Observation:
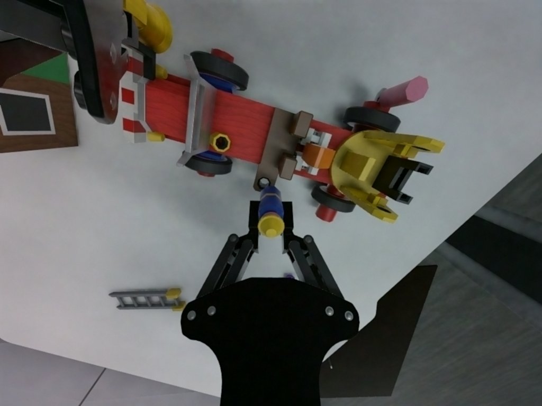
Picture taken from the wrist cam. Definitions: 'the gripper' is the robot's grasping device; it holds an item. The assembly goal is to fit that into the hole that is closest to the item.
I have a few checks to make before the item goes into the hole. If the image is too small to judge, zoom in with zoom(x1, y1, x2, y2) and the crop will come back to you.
zoom(220, 140, 320, 240)
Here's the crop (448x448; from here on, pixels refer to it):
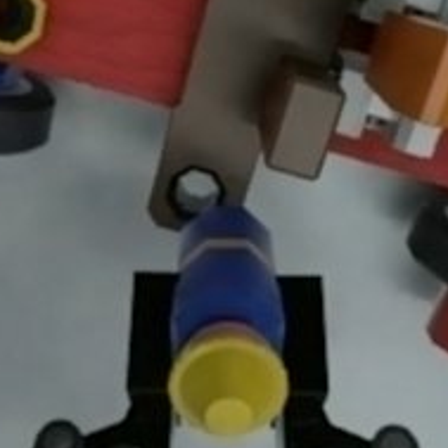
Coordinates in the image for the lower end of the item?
[225, 214]
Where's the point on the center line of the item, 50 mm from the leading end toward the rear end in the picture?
[227, 343]
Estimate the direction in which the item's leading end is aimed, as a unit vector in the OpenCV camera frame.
[-0.01, -0.44, 0.90]
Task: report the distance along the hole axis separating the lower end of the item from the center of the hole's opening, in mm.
4.4 mm
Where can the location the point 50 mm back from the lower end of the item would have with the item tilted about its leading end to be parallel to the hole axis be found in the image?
[220, 325]
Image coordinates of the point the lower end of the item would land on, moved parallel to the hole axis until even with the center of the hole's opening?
[225, 208]
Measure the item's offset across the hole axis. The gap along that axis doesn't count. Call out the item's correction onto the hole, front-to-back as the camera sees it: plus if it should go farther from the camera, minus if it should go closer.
-2.1 mm
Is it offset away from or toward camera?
Away
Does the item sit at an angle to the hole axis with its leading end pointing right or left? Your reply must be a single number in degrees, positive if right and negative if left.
-1
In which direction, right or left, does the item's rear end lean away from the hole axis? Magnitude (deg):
right, 1°
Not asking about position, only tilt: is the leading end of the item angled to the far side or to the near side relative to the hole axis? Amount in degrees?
near side, 3°
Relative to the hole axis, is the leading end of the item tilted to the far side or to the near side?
near side
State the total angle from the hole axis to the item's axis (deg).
4°
